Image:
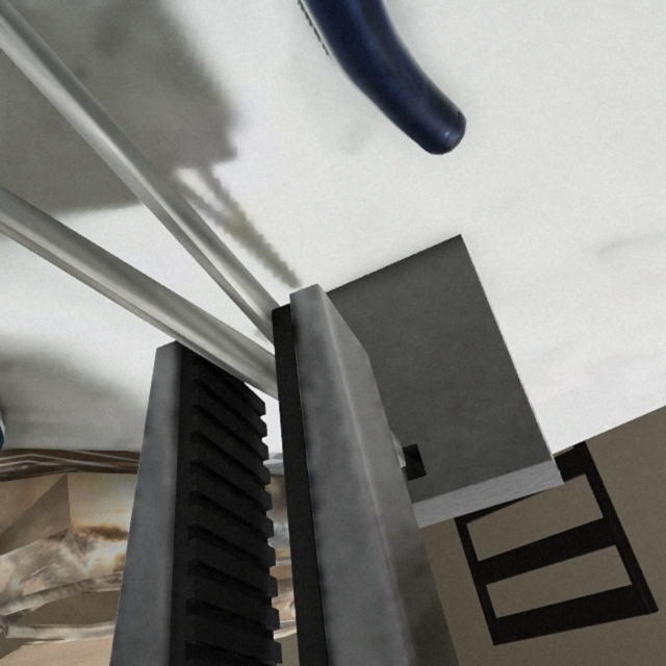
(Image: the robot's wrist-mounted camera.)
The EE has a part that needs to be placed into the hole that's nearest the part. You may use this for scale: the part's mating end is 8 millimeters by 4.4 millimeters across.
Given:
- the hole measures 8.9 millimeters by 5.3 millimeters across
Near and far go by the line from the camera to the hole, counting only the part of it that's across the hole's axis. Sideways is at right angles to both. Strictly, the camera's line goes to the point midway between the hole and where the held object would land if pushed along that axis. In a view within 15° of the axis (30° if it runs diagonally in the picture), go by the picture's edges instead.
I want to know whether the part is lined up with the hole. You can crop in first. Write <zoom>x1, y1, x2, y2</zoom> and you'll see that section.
<zoom>370, 420, 480, 530</zoom>
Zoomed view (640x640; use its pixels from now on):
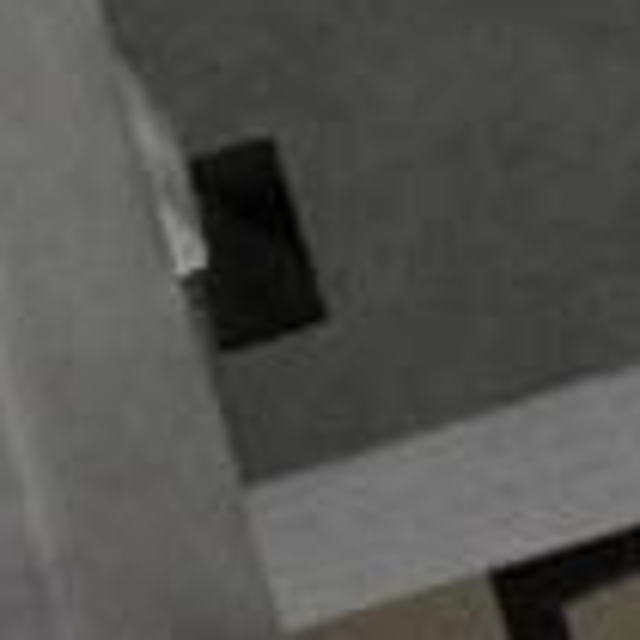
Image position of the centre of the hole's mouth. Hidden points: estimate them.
[245, 243]
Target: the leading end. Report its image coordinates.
[163, 205]
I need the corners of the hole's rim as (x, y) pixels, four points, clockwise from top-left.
[163, 168], [271, 131], [329, 321], [217, 358]
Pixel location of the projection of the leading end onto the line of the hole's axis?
[164, 194]
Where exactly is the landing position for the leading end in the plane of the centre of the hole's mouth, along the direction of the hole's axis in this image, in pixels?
[244, 254]
